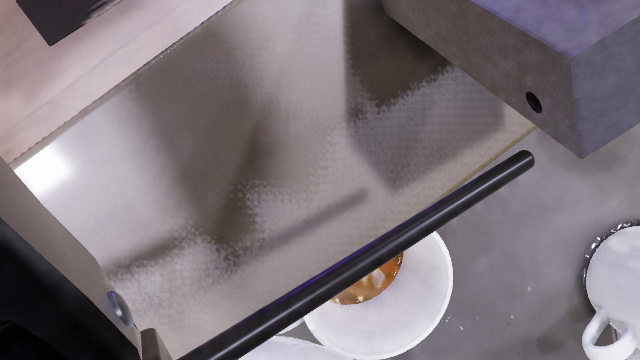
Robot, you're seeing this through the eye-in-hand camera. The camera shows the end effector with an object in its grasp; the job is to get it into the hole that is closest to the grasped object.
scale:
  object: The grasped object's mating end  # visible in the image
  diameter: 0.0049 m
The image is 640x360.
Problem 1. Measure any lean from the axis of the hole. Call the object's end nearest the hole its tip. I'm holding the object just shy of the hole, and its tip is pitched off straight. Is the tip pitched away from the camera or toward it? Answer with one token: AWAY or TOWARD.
AWAY

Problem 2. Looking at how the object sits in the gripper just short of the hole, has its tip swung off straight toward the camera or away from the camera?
Its tip has swung 15.4° away from the camera.

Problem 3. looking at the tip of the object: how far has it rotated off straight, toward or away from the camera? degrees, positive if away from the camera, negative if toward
+15.4°

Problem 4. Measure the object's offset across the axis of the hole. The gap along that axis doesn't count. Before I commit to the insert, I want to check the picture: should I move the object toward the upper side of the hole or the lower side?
Move it toward the upper side in the picture.

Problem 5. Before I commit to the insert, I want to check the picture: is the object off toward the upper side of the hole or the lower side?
It's off toward the lower side in the picture.

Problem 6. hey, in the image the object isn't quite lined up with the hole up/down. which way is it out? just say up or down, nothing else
down
